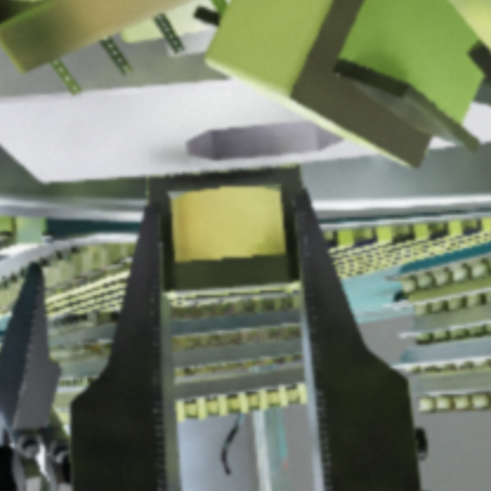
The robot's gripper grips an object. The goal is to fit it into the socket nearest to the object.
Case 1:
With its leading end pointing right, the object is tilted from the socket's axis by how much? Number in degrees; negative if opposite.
1

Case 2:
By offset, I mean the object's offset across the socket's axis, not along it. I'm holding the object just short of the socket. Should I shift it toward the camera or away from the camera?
I should shift it toward the camera.

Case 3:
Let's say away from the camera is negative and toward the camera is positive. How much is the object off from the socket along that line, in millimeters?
-4.9 mm

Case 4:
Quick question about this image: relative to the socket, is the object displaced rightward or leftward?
It's displaced leftward.
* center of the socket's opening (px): (267, 141)
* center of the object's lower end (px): (224, 176)
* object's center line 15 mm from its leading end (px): (231, 268)
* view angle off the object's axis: 77°
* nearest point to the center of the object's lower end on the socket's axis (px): (269, 165)
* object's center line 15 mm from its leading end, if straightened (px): (232, 268)
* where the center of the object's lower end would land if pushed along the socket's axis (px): (222, 153)
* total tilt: 1°
